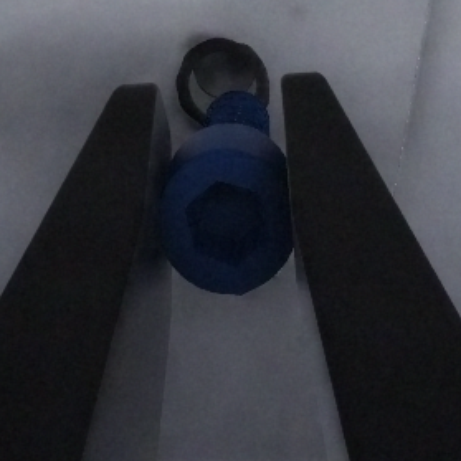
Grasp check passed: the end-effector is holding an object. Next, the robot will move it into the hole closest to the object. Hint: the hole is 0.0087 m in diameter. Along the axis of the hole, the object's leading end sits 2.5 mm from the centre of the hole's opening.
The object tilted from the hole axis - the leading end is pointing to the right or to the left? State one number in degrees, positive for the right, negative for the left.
1

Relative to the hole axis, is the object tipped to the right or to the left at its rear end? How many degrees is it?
Left, 1 degree

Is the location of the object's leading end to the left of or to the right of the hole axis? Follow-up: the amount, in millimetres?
Right, 2.3 mm

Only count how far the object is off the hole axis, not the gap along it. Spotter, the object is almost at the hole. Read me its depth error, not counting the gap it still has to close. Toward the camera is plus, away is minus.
-3.6 mm

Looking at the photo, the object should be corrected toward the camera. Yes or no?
Yes
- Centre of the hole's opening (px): (222,86)
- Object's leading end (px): (237,122)
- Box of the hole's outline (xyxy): [188, 52, 255, 120]
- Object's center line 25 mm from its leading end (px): (227,208)
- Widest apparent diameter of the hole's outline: 69 px
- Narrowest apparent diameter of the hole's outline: 66 px
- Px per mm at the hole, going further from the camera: 7.9
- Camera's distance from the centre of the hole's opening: 10.4 cm
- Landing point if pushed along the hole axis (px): (237,115)
